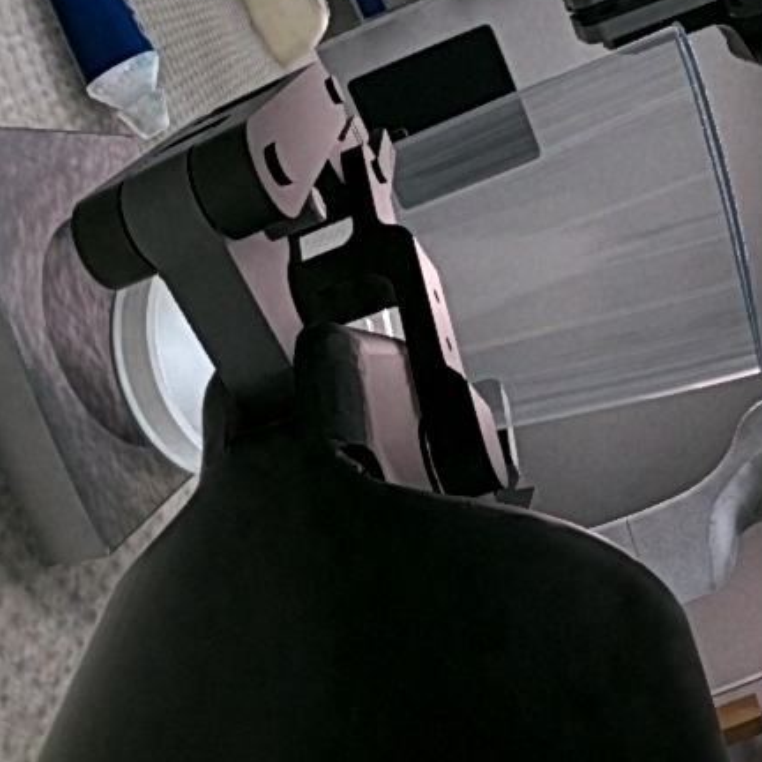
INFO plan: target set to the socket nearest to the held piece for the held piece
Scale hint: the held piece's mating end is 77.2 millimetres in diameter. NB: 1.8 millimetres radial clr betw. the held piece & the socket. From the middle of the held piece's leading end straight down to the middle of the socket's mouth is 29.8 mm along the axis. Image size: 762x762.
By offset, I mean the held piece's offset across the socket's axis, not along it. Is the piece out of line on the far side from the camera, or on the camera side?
On the camera side, 7.6 mm.
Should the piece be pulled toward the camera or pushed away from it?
pushed
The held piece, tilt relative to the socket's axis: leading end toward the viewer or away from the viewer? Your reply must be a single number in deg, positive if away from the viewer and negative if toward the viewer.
+15
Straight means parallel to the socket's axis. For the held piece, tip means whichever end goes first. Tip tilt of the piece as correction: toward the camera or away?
As correction, the tip should be tilted 15° toward the camera.
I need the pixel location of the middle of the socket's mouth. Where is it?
(124, 328)
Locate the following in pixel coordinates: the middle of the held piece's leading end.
(206, 350)
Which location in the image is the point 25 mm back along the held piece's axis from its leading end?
(270, 336)
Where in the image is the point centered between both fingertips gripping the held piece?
(413, 282)
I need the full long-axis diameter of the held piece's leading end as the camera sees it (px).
254 px
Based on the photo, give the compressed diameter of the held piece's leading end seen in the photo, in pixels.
169 px
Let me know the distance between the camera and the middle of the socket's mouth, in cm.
24.4 cm
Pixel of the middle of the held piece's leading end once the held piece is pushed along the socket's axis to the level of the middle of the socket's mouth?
(129, 376)
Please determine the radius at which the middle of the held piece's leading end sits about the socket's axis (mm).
17.2 mm
